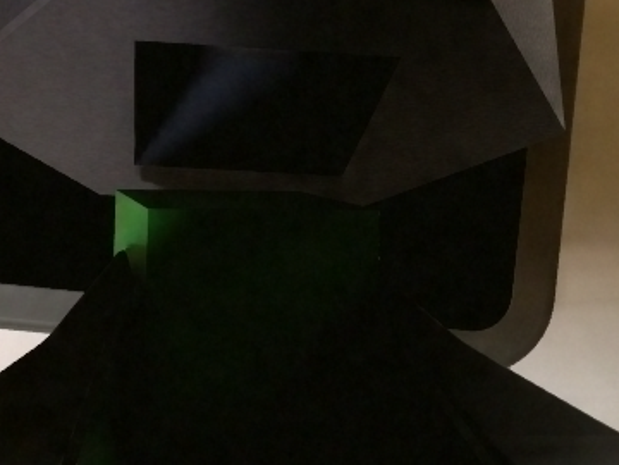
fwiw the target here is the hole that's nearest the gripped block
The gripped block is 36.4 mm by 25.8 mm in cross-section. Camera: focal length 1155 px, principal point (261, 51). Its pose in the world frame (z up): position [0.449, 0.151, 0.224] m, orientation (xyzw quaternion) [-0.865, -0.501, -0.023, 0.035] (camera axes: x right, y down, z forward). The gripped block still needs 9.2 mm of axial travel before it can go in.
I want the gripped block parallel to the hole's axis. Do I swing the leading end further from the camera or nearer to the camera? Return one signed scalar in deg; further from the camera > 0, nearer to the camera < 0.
21.6
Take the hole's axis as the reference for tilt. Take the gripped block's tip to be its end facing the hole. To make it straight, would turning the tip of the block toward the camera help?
No
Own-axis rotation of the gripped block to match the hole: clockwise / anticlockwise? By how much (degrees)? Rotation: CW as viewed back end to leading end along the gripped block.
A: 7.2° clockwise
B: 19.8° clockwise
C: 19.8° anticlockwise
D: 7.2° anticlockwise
D
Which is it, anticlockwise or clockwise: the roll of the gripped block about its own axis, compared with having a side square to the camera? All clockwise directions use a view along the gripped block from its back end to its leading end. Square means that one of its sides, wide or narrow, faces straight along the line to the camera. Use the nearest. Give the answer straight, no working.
clockwise
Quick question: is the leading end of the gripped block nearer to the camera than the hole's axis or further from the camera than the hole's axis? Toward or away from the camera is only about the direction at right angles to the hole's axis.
further
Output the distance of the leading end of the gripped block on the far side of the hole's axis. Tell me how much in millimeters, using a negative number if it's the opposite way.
4.1
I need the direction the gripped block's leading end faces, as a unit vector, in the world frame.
[-0.85, 0.52, -0.03]
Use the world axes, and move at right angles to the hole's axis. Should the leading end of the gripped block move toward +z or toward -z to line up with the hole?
+z
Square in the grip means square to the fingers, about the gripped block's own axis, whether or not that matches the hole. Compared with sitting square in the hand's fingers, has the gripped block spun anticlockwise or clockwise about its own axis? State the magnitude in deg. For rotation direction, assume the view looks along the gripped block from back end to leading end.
8.6° clockwise
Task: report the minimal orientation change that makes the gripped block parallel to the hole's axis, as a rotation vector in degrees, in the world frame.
[-11, -18, -2]
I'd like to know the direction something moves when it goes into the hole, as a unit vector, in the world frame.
[-0.77, 0.50, -0.39]
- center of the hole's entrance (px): (252, 117)
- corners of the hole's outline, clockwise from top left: (134, 40), (401, 57), (342, 176), (134, 164)
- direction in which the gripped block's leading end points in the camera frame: [0.02, -1.00, 0.07]
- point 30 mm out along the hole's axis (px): (245, 363)
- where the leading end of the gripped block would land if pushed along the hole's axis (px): (236, 129)
